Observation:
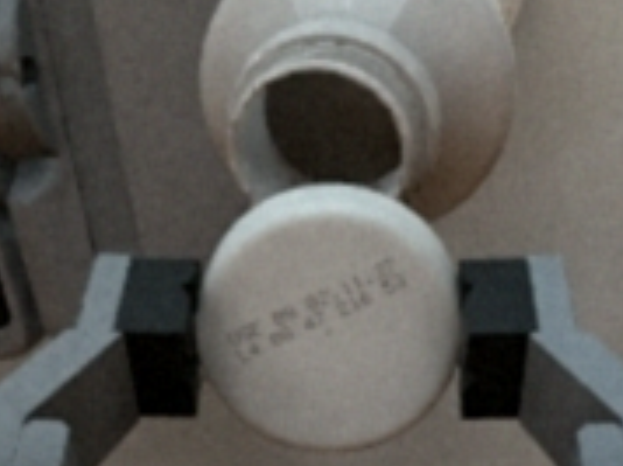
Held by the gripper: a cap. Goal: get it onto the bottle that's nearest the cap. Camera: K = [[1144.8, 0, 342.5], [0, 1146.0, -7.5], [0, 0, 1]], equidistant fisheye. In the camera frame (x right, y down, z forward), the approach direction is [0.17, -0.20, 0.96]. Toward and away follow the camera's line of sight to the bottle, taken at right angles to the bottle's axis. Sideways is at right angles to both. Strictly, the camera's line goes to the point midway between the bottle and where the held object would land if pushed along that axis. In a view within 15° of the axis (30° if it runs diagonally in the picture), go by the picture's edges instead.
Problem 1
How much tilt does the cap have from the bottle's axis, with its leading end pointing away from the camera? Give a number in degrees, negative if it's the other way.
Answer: 13
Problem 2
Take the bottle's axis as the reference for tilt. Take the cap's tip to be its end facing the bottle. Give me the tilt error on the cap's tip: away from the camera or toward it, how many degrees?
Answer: Away from the camera, 13°
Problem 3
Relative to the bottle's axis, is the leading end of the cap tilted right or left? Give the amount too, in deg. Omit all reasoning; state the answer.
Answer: left, 4°
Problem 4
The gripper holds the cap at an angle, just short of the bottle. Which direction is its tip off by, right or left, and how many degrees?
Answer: Left, 4 degrees
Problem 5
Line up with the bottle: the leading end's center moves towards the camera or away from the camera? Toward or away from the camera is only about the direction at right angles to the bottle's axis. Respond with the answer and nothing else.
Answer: towards
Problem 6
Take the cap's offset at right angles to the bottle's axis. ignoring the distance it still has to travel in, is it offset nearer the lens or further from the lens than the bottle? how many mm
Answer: further from the lens, 8 mm
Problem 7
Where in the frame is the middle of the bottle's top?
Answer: (318, 153)
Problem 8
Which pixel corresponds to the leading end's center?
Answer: (331, 308)
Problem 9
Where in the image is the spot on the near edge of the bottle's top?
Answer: (356, 71)
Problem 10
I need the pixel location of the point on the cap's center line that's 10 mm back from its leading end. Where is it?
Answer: (329, 329)
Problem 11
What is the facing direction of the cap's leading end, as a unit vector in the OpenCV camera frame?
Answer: [0.02, -0.03, 1.00]
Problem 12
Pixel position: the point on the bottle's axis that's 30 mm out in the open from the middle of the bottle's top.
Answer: (279, 219)
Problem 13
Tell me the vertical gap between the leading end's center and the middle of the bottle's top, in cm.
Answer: 3.3 cm
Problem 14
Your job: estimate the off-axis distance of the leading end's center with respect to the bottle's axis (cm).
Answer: 1.5 cm
